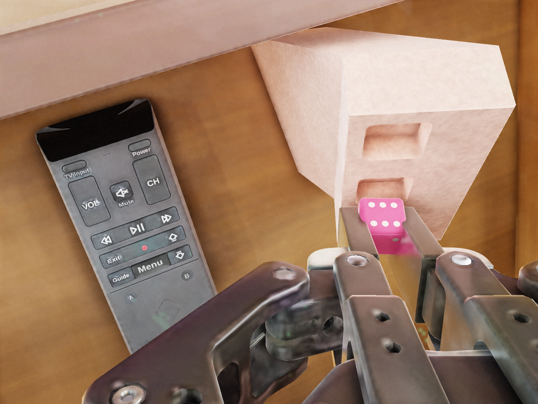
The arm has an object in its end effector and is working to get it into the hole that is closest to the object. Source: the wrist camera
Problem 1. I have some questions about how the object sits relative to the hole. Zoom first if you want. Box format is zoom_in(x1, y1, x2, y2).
zoom_in(320, 160, 450, 290)
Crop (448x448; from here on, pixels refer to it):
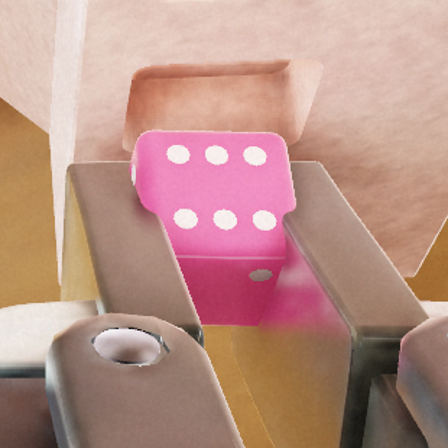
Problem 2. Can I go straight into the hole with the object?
Not yet. Tilt the object's back end 7.7 degrees away from the camera, pivoting on its leading end. Roll it 5.3 degrees counterclockwise, as seen from its back end. Move the object 3 mm right and 4 mm toward the camera. Then slide it straight in.
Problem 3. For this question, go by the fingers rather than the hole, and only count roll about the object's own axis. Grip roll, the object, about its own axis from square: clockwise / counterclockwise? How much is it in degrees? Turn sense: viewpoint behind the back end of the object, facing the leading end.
clockwise, 1.6 degrees
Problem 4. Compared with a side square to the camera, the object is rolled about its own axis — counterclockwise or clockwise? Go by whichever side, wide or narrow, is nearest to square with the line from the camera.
clockwise
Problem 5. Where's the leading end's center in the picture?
(198, 167)
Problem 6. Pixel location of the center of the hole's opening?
(218, 108)
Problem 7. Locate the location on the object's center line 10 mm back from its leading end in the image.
(209, 255)
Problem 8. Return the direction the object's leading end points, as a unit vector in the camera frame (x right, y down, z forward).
[0.02, -0.81, 0.58]
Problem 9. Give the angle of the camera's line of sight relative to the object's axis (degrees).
55.8 degrees
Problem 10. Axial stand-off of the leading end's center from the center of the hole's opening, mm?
4 mm
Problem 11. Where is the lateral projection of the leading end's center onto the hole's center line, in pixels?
(223, 147)
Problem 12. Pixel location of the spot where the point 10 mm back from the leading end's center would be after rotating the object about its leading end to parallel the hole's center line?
(208, 262)
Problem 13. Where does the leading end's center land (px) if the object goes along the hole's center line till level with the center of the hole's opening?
(194, 128)
